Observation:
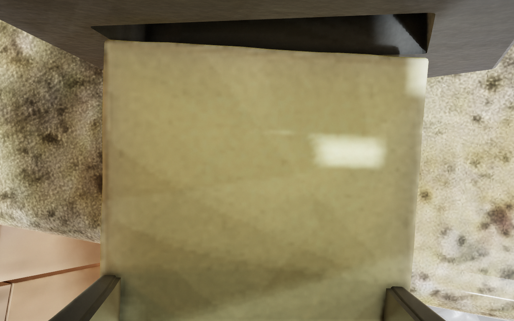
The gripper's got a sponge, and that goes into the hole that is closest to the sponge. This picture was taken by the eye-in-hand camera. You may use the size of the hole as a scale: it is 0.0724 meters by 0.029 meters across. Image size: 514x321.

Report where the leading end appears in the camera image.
(265, 52)

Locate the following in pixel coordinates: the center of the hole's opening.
(264, 40)

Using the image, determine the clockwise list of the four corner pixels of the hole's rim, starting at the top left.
(88, 26), (437, 12), (426, 54), (144, 60)

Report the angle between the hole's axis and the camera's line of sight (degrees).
73.4°

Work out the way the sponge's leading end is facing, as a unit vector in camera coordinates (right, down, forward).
[0.06, -0.99, -0.10]

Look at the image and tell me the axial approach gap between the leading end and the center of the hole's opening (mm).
3 mm

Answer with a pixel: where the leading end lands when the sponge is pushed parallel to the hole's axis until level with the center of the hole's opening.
(266, 40)

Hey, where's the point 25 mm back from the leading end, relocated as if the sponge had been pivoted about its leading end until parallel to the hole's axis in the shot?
(261, 162)

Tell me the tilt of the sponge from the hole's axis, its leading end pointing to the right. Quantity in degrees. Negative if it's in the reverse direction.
1.0

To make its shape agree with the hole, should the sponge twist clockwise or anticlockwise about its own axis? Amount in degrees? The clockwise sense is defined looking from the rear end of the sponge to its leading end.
anticlockwise, 16.6°

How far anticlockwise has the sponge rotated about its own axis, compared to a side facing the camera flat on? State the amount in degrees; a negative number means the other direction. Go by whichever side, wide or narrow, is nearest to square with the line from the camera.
-3.5

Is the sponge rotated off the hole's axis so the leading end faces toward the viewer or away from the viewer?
toward
